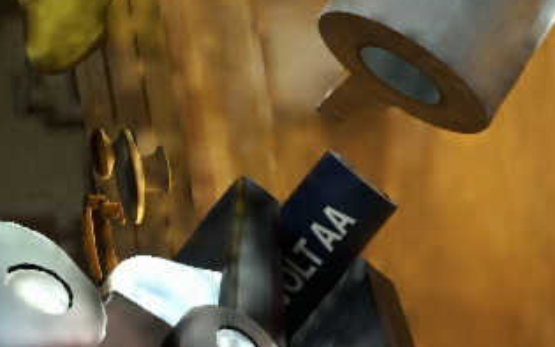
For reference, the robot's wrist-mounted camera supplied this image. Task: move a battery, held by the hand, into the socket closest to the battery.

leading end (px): (364, 176)
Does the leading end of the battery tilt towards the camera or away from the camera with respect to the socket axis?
towards
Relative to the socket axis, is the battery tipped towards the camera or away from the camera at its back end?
away
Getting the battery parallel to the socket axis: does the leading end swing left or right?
left
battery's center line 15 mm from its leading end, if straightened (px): (309, 259)
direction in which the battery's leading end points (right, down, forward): [0.63, -0.77, -0.02]
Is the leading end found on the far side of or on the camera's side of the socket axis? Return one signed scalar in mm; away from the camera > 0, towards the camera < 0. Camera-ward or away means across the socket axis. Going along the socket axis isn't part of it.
-5.4
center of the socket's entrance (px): (399, 75)
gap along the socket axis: 18.6 mm
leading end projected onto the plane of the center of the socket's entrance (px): (427, 80)
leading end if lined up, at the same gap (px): (338, 166)
